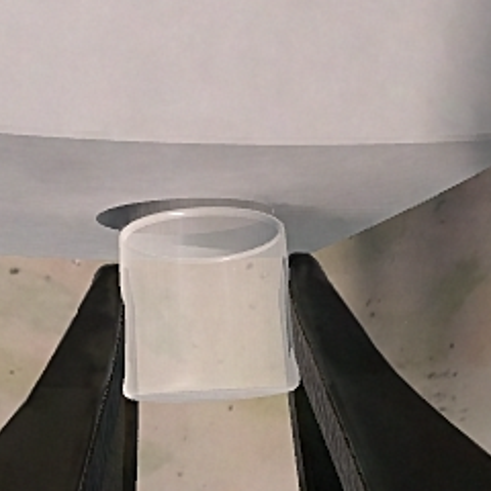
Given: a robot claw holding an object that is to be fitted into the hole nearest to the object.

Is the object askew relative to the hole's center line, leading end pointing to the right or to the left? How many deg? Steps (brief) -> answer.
Leading end at (202, 236)
20 mm back along its center line: (209, 361)
If it were straight, that would be at (210, 362)
The difference has a component of 0.8 px to the left
At about 6.86 px/mm, that's 0.8 / 6.86 = 0.1 mm
Its tail end leans asin(0.1 / 20) = 0° that way
So: 0°
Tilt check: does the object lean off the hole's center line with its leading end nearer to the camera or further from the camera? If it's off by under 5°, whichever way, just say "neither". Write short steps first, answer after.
If it were straight, the object would be seen about 80° from end-on
It's seen about 71° from end-on
Its tail end leans 80 - 71 = 9° nearer to the camera, so its leading end points further from the camera
So: Further
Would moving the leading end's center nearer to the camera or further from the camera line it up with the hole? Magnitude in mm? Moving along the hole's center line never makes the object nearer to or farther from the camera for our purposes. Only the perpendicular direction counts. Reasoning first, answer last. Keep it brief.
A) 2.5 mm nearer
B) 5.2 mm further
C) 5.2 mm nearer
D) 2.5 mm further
Leading end at (202, 236), hole at (184, 218)
Gap along the axis ≈ 3.5 mm
Pushed straight in, it lands at (200, 214)
Its miss has a component of 3.2 px nearer to the camera
Scale that way ≈ 1.27 px/mm
Offset = 3.2 / 1.27 = 2.5 mm
So: D
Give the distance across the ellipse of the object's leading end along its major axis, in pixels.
164 px
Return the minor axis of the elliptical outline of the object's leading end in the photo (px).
52 px
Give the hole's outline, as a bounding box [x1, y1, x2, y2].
[96, 197, 273, 234]
